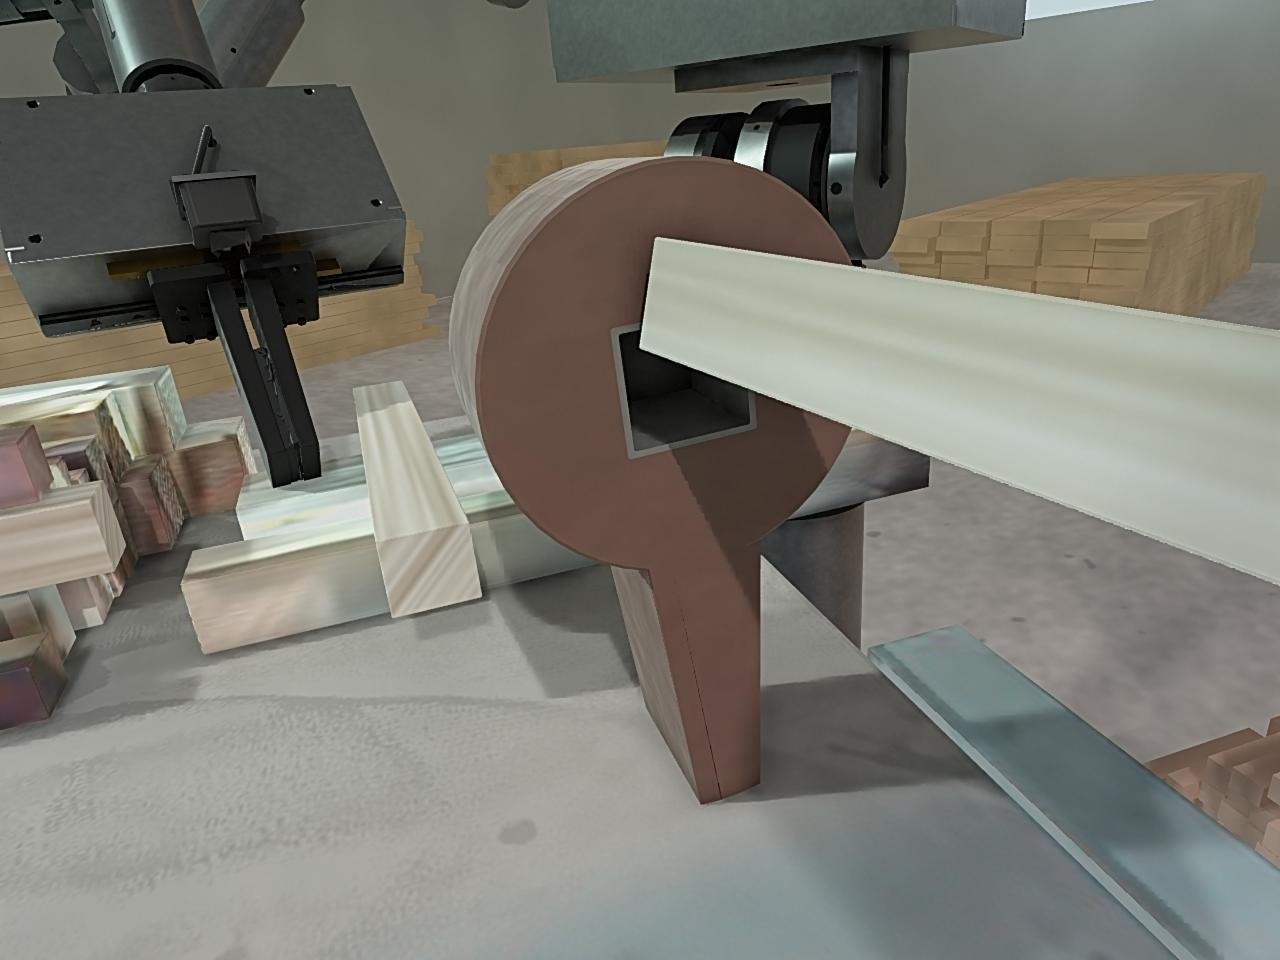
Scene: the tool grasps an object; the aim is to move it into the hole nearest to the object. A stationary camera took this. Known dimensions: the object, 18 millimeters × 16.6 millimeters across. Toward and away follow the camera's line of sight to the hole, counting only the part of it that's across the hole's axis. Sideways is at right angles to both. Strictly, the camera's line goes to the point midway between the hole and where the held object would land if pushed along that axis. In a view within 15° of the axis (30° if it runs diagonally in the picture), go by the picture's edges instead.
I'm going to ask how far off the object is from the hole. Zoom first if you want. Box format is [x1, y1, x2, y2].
[610, 80, 1160, 630]
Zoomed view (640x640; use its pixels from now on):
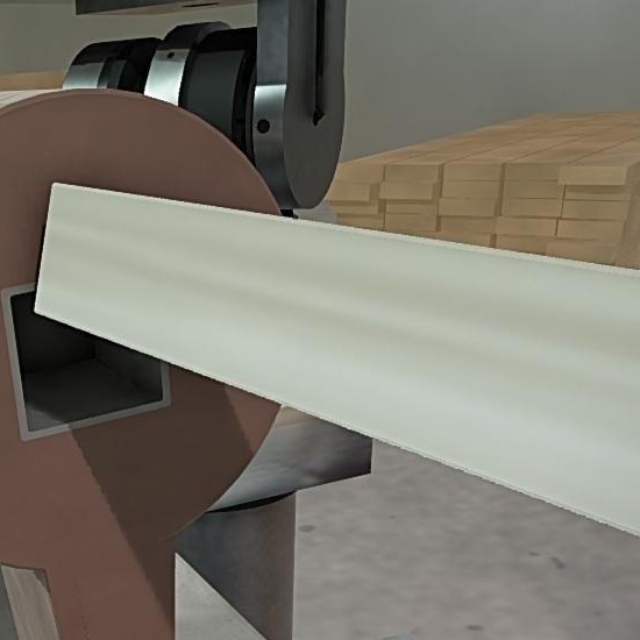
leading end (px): (98, 254)
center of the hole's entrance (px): (90, 350)
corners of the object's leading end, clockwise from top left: (51, 182), (162, 198), (141, 319), (32, 312)
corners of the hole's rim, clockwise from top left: (9, 295), (153, 266), (163, 400), (28, 432)
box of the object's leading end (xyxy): [32, 182, 162, 319]
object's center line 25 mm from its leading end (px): (222, 285)
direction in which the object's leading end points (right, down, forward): [-0.50, -0.31, 0.80]
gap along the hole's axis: 6 mm
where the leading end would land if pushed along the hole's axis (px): (81, 248)

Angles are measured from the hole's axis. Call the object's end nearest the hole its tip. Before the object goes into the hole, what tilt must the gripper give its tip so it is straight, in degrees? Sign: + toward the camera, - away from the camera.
-11°

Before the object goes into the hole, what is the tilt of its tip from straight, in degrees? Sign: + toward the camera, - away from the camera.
+11°

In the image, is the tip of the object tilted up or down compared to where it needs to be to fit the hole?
down

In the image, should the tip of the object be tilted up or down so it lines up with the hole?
up

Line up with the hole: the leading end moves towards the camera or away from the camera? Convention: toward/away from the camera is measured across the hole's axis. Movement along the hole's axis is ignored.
away

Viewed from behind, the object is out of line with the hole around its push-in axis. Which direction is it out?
Clockwise

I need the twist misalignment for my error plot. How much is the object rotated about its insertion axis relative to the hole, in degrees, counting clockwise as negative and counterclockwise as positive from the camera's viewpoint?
-17°
